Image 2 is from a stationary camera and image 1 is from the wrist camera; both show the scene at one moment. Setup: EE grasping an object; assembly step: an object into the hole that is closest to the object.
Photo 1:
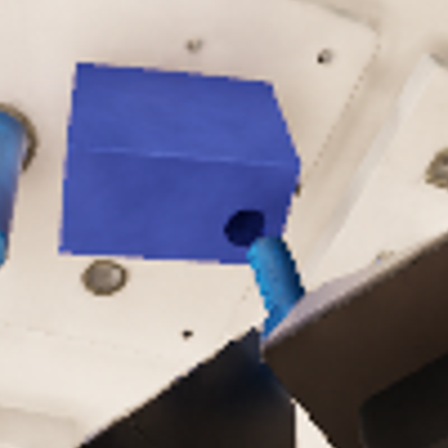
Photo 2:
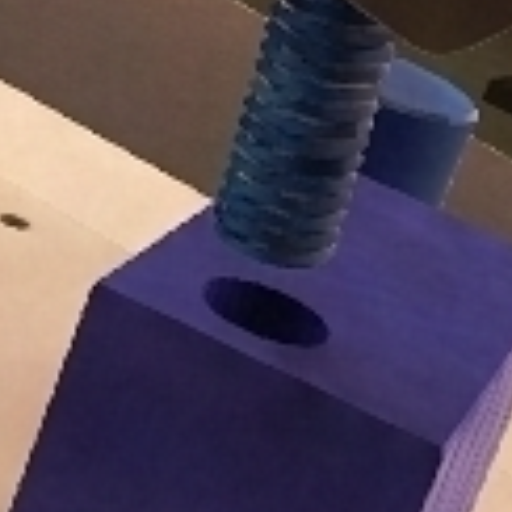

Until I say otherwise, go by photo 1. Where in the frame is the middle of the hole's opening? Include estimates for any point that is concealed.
(247, 228)
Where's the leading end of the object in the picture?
(267, 250)
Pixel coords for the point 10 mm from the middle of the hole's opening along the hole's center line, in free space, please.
(254, 259)
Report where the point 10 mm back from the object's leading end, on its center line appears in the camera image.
(280, 286)
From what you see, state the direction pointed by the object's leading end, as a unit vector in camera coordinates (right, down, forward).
[-0.26, -0.69, 0.68]
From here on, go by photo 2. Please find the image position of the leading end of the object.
(272, 238)
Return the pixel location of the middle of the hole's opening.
(264, 311)
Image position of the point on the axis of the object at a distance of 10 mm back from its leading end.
(311, 97)
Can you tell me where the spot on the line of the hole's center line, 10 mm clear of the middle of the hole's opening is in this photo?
(317, 176)
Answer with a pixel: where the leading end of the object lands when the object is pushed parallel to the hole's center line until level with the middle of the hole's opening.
(240, 321)
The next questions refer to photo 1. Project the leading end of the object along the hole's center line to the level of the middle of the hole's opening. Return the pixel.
(262, 232)
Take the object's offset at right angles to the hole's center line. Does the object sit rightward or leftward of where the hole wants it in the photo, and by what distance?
Rightward, 2.9 mm
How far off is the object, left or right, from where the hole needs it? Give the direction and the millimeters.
2.9 mm right
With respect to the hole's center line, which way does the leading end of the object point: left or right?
left
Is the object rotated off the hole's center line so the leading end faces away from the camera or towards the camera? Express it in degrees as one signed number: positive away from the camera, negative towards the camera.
-6
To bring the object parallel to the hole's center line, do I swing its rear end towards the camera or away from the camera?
towards
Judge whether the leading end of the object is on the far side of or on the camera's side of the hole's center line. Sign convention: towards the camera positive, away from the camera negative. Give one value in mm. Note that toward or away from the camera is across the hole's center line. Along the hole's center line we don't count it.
-1.9
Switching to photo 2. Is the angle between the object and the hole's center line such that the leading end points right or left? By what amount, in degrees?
5° right
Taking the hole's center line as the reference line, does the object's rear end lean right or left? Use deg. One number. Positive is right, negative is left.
-5
